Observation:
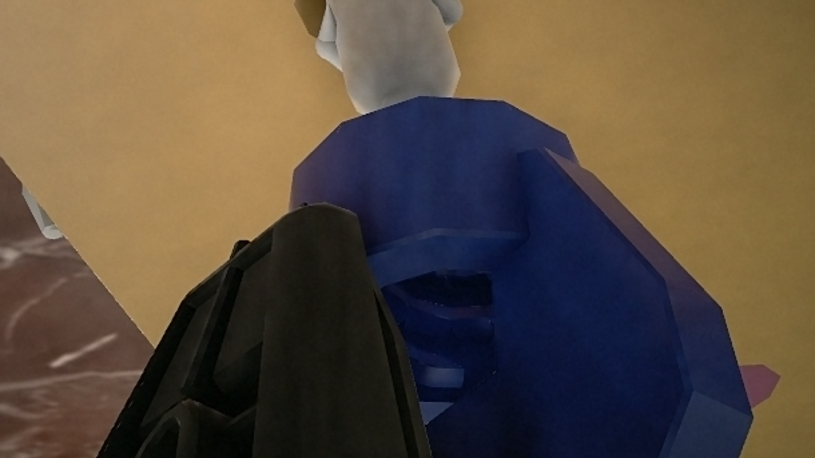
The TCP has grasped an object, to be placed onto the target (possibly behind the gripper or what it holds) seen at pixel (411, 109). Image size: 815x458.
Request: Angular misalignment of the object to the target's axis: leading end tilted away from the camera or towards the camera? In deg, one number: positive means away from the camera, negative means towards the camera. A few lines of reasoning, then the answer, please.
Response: If it were straight, the object would be seen about 50° from end-on
It's seen about 48° from end-on
Its tail end leans 50 - 48 = 2° towards the camera, so its leading end points away from the camera
Answer: 2
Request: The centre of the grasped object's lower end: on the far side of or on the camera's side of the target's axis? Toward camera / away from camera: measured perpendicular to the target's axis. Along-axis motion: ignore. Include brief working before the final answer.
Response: Leading end at (436, 198), target at (411, 109)
Gap along the axis ≈ 12.1 mm
Pushed straight on, it lands at (404, 83)
Its miss has a component of 26.9 px towards the camera
Scale that way ≈ 8.88 px/mm
Offset = 26.9 / 8.88 = 3.0 mm
Answer: camera's side
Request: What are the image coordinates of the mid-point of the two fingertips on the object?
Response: (432, 340)
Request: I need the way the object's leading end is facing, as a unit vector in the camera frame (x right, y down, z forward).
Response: [-0.04, -0.68, 0.73]
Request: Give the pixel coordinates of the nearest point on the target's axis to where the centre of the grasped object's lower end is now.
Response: (443, 224)
